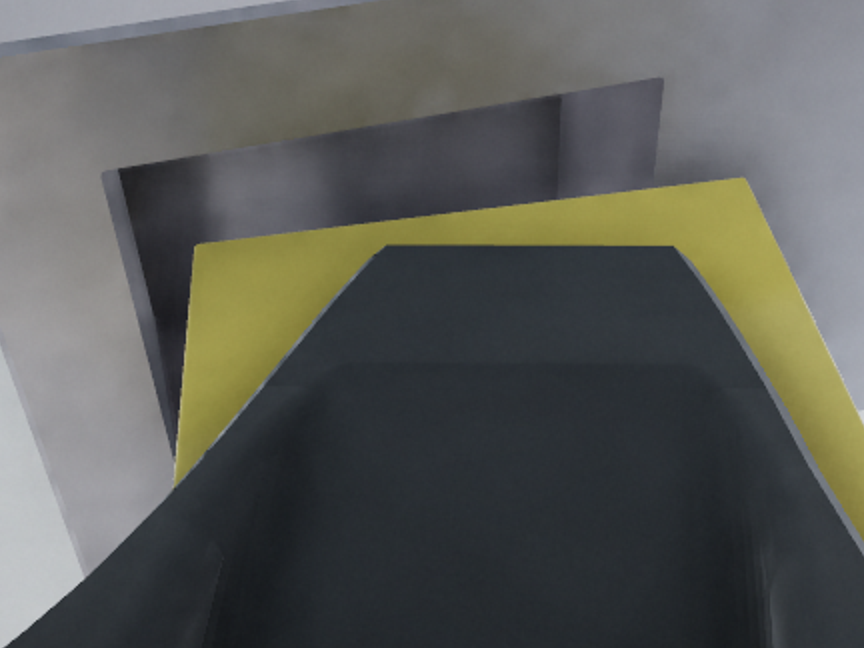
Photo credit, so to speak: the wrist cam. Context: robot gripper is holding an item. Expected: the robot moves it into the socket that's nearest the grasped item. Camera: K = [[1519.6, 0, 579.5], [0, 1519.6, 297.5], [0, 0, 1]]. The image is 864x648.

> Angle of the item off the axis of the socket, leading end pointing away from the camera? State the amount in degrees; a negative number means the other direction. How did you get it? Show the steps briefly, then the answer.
Leading end at (496, 418)
10 mm back along its center line: (511, 504)
If it were straight, that would be at (531, 519)
The difference has a component of 17.3 px closer to the camera
At about 7.28 px/mm, that's 17.3 / 7.28 = 2.4 mm
Its rear end leans asin(2.4 / 10) = 14° that way, so its leading end points farther from the camera
Answer: 14
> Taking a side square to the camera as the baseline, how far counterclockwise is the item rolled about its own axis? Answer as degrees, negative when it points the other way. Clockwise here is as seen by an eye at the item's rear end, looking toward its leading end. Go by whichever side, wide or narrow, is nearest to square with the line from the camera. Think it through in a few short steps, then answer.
Across its leading end, its midline runs from (242, 453) to (741, 385)
Square to the camera, that would run from (245, 464) to (741, 374)
So it's rolled about 3° clockwise
Answer: -3
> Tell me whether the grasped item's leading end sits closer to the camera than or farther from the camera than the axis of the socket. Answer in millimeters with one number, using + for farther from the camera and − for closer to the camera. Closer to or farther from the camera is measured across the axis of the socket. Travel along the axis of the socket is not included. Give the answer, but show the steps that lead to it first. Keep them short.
Leading end at (496, 418), socket at (406, 312)
Gap along the axis ≈ 9.9 mm
Pushed straight in, it lands at (464, 329)
Its miss has a component of 33.8 px farther from the camera
Scale that way ≈ 7.86 px/mm
Offset = 33.8 / 7.86 = 4.3 mm
Answer: 4.3
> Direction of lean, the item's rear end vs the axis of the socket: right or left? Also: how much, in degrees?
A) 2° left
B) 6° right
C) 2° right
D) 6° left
D
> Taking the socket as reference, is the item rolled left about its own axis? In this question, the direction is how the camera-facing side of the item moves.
Yes
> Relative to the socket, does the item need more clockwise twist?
Yes.
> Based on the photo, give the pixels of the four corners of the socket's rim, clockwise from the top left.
(99, 171), (664, 76), (628, 414), (187, 513)
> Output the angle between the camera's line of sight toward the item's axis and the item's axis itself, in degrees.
40°
